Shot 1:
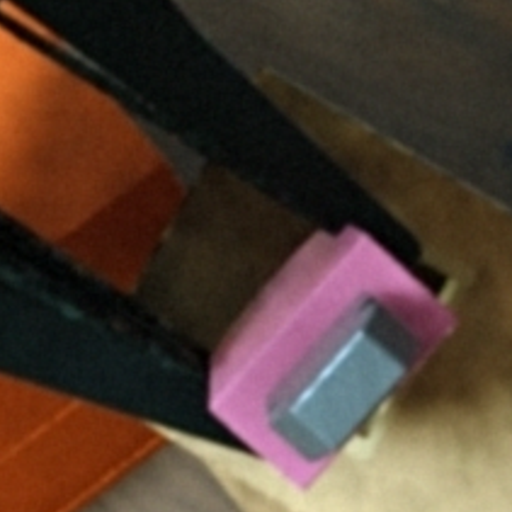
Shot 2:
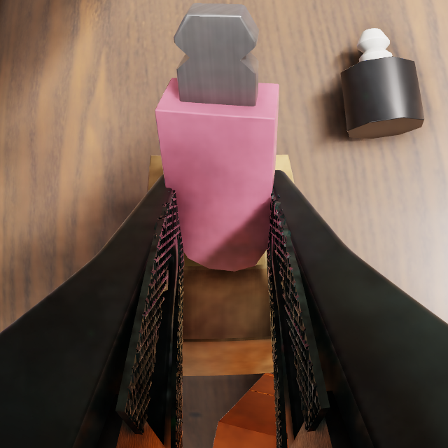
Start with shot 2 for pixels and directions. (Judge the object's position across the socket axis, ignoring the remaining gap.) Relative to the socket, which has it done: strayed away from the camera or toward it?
toward
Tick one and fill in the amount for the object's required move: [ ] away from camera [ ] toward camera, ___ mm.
Away from camera, 7 mm
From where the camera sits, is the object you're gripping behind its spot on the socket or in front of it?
In front
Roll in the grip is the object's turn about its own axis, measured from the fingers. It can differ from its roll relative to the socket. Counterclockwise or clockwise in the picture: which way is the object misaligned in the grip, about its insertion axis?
clockwise
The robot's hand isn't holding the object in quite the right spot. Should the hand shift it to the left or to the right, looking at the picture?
It should shift it to the left.
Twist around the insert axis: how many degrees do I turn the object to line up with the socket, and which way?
12°, counterclockwise
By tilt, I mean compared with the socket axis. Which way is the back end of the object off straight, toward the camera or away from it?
Away from the camera, by 6°.
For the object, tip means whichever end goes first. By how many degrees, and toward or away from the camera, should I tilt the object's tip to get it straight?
6 degrees, away from the camera.
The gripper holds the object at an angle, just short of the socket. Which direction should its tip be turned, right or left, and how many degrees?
Left, 4 degrees
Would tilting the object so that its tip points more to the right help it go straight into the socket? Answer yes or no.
no
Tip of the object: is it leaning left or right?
Right.
